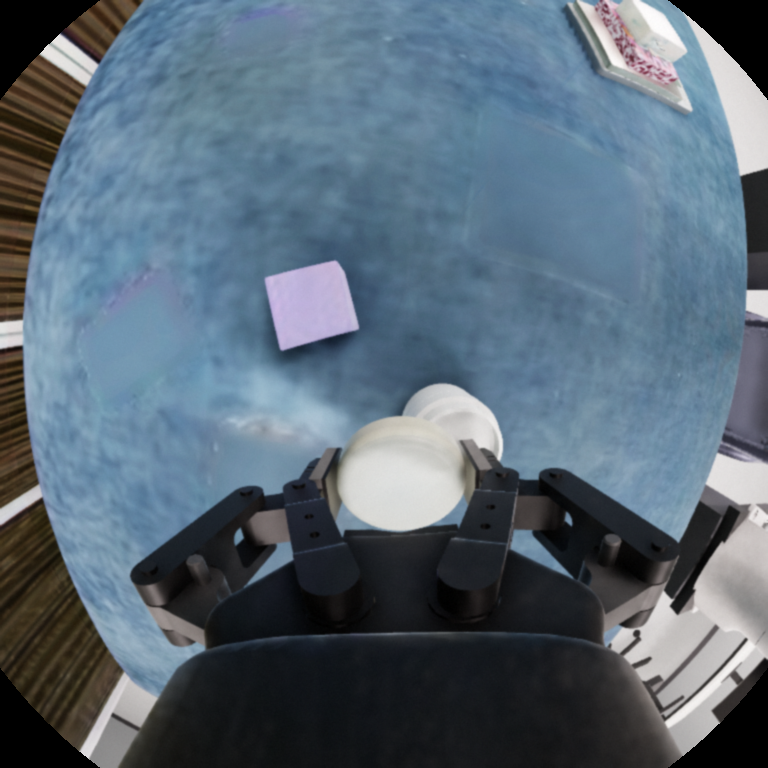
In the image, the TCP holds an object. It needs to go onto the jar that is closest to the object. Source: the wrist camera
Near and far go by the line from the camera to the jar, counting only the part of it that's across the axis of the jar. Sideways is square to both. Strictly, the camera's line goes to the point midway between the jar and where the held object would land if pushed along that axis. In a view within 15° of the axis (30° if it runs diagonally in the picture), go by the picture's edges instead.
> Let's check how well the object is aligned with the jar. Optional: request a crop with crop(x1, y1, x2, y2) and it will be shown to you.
crop(240, 250, 550, 560)
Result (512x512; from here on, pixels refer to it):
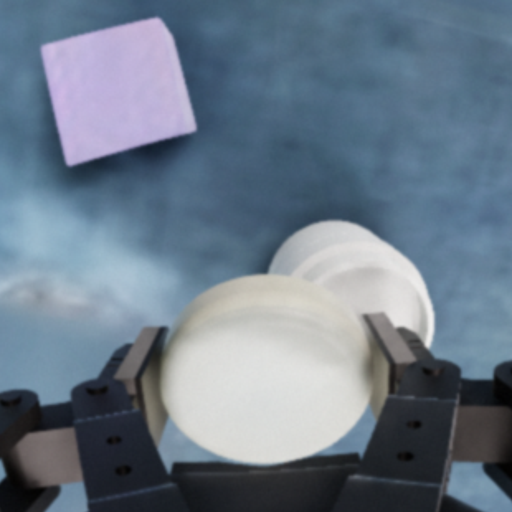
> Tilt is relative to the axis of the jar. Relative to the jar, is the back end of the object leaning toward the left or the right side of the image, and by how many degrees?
Toward the left side, 7 degrees
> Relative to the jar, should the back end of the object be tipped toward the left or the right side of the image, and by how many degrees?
Toward the right side, 7 degrees
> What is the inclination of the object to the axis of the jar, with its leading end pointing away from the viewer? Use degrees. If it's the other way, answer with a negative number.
-10
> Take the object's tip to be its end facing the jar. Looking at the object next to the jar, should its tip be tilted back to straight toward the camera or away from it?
Its tip should be tilted back away from the camera.
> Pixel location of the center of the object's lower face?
(265, 363)
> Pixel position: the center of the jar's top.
(362, 334)
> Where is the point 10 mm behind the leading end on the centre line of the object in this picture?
(266, 387)
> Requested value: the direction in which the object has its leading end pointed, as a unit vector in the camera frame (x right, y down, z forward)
[0.02, -0.38, 0.93]
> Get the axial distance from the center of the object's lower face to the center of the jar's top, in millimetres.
8 mm
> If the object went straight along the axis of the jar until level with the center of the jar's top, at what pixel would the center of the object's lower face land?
(264, 352)
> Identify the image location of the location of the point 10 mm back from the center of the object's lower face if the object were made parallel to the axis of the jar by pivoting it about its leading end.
(268, 381)
